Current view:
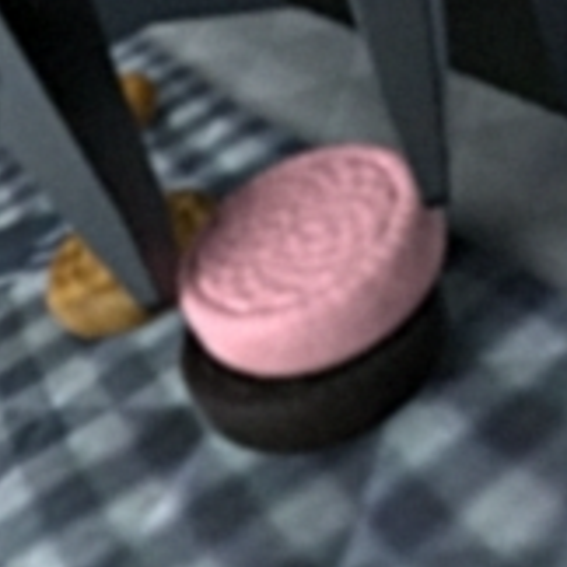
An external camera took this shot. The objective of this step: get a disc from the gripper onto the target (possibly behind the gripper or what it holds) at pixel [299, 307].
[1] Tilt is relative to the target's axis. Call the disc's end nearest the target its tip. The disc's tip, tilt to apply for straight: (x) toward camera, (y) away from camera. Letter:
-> x
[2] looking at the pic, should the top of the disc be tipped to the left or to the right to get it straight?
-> right
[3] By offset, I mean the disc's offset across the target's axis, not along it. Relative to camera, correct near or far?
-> Near
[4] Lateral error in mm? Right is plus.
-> 5.1 mm
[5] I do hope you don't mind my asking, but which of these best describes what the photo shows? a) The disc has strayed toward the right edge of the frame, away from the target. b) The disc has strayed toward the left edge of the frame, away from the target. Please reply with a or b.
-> a
